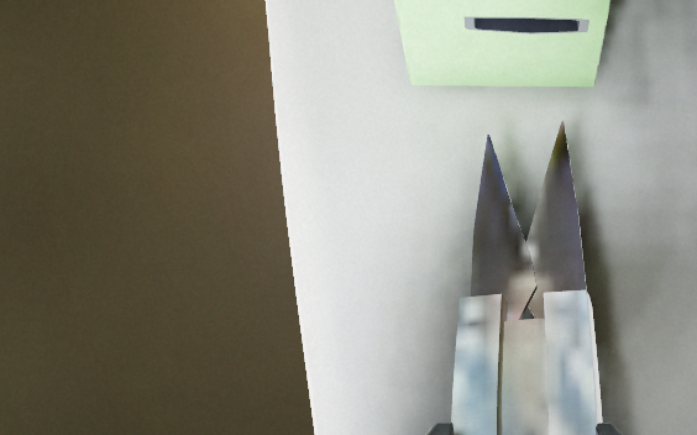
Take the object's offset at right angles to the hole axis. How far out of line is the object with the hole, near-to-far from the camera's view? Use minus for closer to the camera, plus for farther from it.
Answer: +5.3 mm
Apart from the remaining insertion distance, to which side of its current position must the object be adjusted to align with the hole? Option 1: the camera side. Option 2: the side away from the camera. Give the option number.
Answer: 1
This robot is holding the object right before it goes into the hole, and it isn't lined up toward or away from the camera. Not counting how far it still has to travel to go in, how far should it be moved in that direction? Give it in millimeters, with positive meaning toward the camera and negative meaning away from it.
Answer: +5.3 mm
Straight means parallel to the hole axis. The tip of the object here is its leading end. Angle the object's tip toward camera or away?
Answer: toward
